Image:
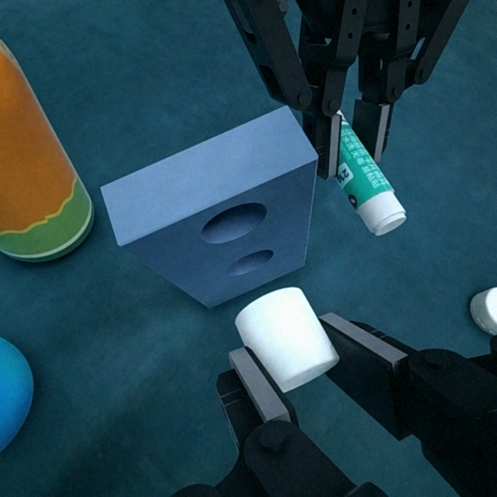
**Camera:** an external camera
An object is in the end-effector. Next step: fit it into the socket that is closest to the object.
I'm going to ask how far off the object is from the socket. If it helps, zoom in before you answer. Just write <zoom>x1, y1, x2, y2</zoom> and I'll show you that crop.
<zoom>120, 130, 400, 410</zoom>
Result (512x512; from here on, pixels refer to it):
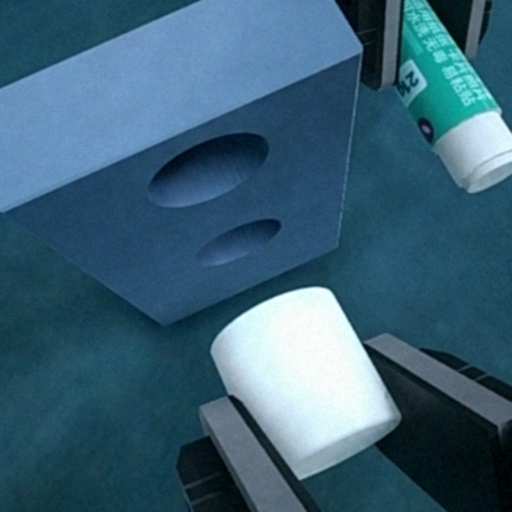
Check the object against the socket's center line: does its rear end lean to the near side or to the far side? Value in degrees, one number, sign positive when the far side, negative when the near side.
-10
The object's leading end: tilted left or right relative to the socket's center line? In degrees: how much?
2° left
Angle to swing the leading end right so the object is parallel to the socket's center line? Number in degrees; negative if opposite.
2
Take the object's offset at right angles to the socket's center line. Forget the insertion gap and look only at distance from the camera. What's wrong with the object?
Too far from the camera.
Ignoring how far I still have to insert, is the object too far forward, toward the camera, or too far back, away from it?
It's too far back.
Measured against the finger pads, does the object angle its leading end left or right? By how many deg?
1° left
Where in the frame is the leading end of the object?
(272, 325)
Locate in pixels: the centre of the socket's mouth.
(209, 172)
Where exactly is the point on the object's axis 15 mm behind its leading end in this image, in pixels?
(309, 399)
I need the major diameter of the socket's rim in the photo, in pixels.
131
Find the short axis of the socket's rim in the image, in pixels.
55
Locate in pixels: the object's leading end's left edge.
(212, 355)
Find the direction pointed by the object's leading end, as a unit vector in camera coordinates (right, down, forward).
[-0.40, -0.77, 0.50]
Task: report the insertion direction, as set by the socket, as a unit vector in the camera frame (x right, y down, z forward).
[-0.39, -0.85, 0.34]
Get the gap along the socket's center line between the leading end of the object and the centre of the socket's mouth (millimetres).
32
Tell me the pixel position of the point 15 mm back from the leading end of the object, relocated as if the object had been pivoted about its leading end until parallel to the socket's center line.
(307, 402)
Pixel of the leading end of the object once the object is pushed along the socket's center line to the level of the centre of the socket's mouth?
(207, 182)
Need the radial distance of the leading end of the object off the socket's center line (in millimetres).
4
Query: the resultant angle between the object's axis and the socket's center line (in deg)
10
